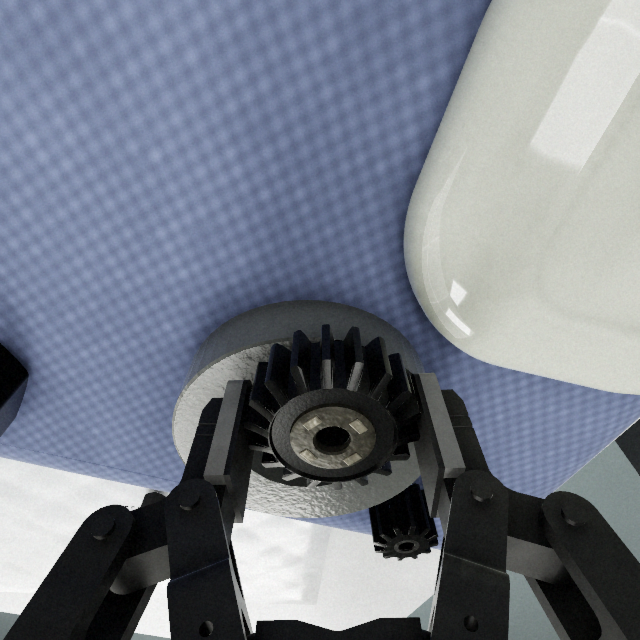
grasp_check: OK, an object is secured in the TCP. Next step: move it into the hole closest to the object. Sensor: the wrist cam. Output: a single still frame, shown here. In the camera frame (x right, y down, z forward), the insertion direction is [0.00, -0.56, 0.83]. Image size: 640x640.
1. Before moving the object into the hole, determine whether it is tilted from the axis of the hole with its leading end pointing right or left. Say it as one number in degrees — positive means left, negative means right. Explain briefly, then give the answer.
Leading end at (331, 390)
20 mm back along its center line: (332, 434)
If it were straight, that would be at (333, 437)
The difference has a component of 0.6 px left
At about 3.41 px/mm, that's 0.6 / 3.41 = 0.2 mm
Its tail end leans asin(0.2 / 20) = 1° that way, so its leading end points right
Final answer: -1
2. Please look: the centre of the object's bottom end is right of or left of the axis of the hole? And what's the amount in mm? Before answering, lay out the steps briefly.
Leading end at (331, 390), hole at (306, 444)
Gap along the axis ≈ 5.0 mm
Pushed straight in, it lands at (331, 380)
Its miss has a component of 24.9 px right
Scale that way ≈ 2.76 px/mm
Offset = 24.9 / 2.76 = 9.0 mm
Final answer: 9.0 mm right
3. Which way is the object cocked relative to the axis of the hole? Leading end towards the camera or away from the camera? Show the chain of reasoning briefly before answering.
Leading end at (331, 390)
20 mm back along its center line: (332, 434)
If it were straight, that would be at (333, 437)
The difference has a component of 3.0 px towards the camera
At about 2.3 px/mm, that's 3.0 / 2.3 = 1.3 mm
Its tail end leans asin(1.3 / 20) = 4° that way, so its leading end points away from the camera
Final answer: away
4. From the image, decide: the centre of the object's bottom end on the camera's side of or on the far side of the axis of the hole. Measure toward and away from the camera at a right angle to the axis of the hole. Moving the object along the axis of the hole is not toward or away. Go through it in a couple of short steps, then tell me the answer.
Leading end at (331, 390), hole at (306, 444)
Gap along the axis ≈ 5.0 mm
Pushed straight in, it lands at (331, 380)
Its miss has a component of 63.9 px towards the camera
Scale that way ≈ 1.94 px/mm
Offset = 63.9 / 1.94 = 32.9 mm
Final answer: camera's side
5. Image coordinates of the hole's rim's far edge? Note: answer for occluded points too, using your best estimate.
(307, 487)
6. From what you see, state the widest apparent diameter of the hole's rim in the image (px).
141
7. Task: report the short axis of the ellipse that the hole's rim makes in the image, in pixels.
94
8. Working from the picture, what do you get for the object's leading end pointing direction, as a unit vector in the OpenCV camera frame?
[0.01, -0.51, 0.86]
